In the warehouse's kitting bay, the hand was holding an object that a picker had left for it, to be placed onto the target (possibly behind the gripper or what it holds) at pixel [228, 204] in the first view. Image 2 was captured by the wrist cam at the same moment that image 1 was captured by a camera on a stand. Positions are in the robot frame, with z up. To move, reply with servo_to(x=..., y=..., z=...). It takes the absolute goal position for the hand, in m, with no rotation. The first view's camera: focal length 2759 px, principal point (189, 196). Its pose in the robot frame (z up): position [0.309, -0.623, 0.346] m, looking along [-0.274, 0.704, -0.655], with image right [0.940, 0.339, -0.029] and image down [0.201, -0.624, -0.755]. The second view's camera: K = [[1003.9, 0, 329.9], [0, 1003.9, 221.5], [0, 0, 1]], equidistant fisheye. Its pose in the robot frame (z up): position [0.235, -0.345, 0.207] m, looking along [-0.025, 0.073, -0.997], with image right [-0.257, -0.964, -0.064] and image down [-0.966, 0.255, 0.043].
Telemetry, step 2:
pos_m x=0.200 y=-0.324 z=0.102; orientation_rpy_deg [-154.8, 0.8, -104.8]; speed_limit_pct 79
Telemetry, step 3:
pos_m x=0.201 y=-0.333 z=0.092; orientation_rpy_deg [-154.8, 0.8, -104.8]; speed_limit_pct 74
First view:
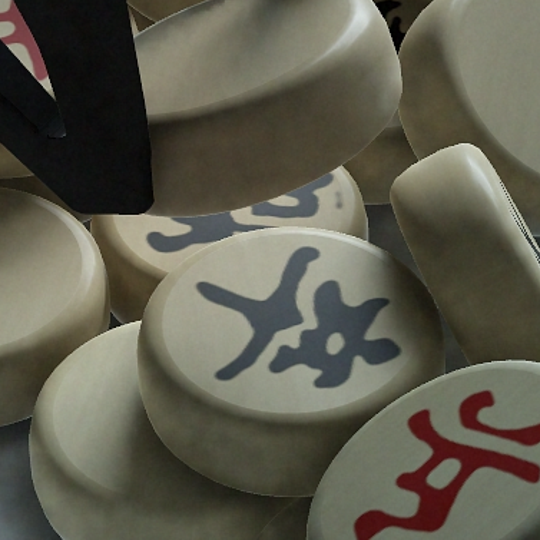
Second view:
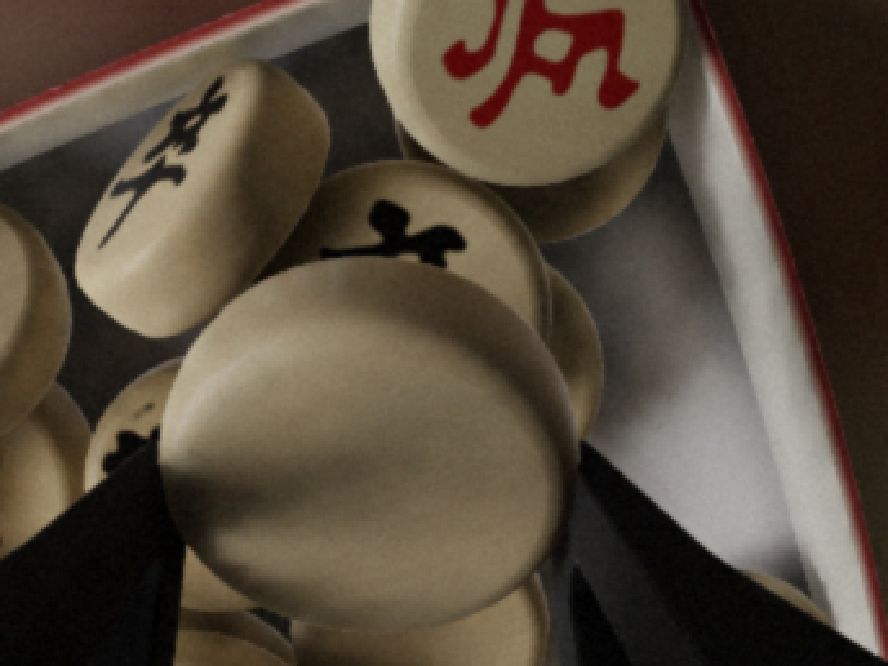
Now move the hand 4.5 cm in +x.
servo_to(x=0.246, y=-0.333, z=0.092)

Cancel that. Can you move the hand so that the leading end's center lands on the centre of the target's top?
servo_to(x=0.184, y=-0.299, z=0.047)

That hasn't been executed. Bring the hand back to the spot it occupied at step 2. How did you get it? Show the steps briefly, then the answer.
Now at x=0.201 y=-0.333 z=0.092
Move by x=-0.001 y=0.009 z=0.010
x: 0.201 - 0.001 = 0.200
y: -0.333 + 0.009 = -0.324
z: 0.092 + 0.010 = 0.102
=> servo_to(x=0.200, y=-0.324, z=0.102)
